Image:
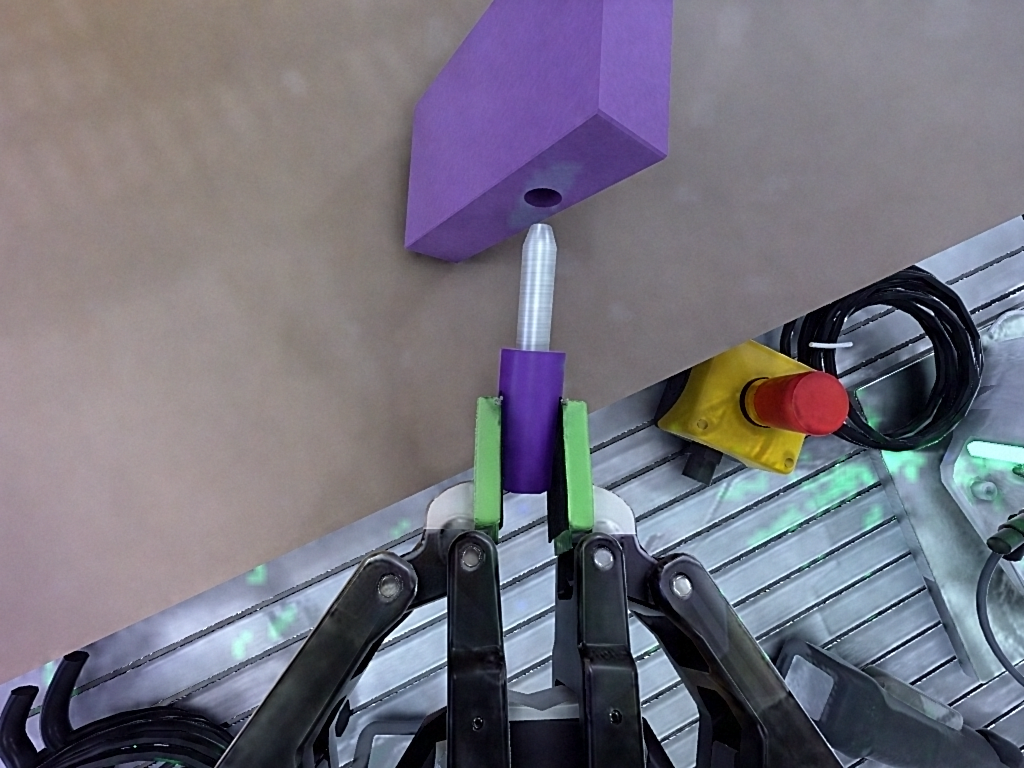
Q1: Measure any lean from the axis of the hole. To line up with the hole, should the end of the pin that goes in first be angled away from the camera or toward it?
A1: away
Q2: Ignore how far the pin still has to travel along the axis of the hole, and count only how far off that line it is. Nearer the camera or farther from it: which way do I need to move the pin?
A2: Nearer the camera.
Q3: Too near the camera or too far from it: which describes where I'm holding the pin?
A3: Too far from it.
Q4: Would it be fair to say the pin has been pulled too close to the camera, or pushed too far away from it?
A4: pushed
